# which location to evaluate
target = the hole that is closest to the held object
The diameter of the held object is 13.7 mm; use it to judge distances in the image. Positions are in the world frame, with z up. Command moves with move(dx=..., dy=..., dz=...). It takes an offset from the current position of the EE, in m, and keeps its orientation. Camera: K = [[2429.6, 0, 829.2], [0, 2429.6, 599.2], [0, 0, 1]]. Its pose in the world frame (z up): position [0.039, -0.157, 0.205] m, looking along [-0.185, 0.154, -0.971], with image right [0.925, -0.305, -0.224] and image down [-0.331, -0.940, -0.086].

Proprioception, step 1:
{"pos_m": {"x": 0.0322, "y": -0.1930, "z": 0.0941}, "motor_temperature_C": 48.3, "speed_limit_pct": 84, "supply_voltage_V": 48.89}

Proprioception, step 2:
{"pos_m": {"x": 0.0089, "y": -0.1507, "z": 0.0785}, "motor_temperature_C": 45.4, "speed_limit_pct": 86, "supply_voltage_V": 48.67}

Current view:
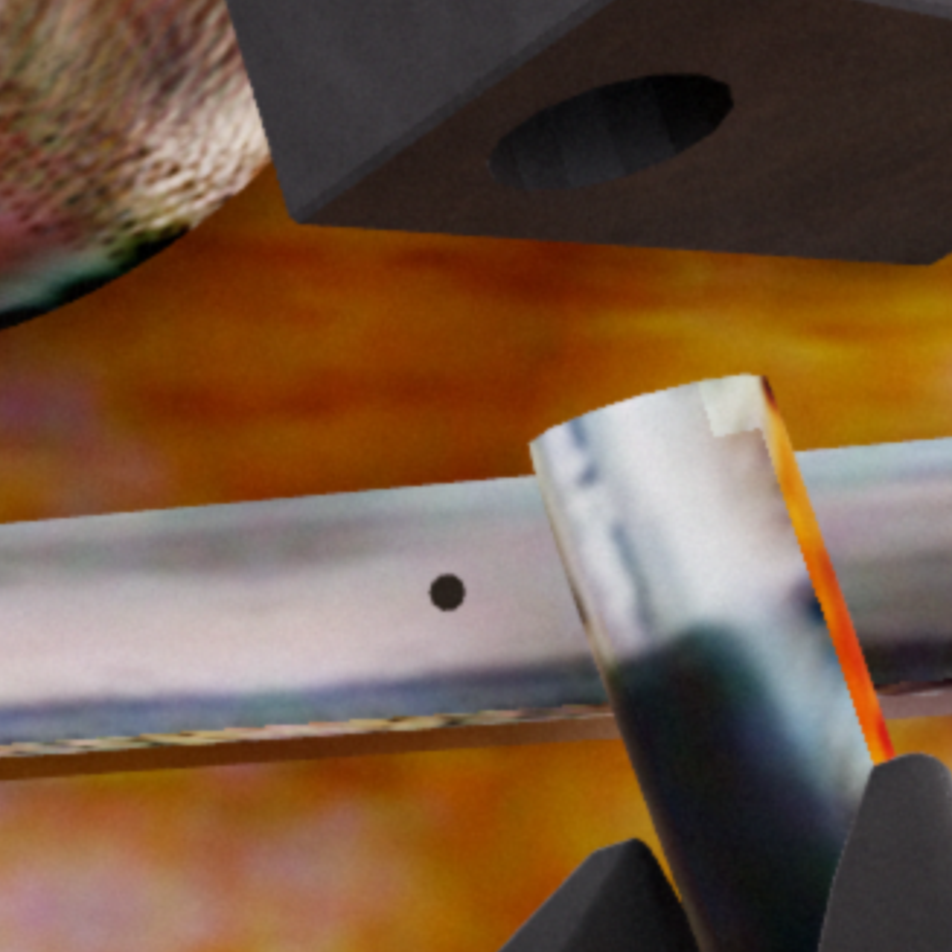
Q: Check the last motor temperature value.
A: 45.4 C
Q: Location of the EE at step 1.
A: {"x": 0.0322, "y": -0.1930, "z": 0.0941}
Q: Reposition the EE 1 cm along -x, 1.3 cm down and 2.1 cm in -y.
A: move(dx=-0.0100, dy=-0.0210, dz=-0.0130)
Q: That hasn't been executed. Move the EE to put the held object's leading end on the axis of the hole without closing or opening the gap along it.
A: move(dx=0.0018, dy=0.0000, dz=-0.0042)
